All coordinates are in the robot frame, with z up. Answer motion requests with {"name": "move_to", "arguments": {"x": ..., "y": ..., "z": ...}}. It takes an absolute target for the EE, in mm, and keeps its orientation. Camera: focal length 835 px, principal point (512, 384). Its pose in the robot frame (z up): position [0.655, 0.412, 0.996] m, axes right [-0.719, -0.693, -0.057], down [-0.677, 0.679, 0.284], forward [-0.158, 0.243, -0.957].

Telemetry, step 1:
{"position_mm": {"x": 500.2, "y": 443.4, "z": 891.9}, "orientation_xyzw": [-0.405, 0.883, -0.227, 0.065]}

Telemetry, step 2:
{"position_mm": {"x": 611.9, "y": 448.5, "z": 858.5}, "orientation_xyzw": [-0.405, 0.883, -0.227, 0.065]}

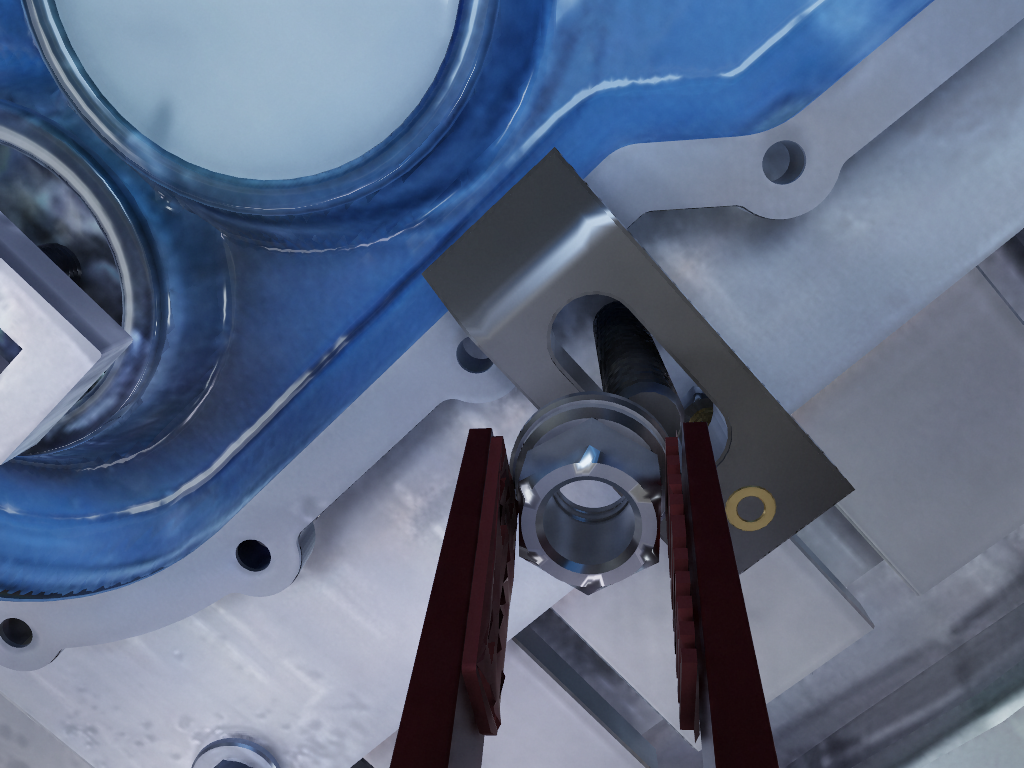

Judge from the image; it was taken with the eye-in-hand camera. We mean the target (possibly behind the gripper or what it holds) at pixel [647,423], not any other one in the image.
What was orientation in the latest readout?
[-0.405, 0.883, -0.227, 0.065]
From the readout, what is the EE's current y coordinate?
448.5 mm
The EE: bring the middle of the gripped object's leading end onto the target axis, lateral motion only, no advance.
{"name": "move_to", "arguments": {"x": 610.7, "y": 434.8, "z": 858.5}}
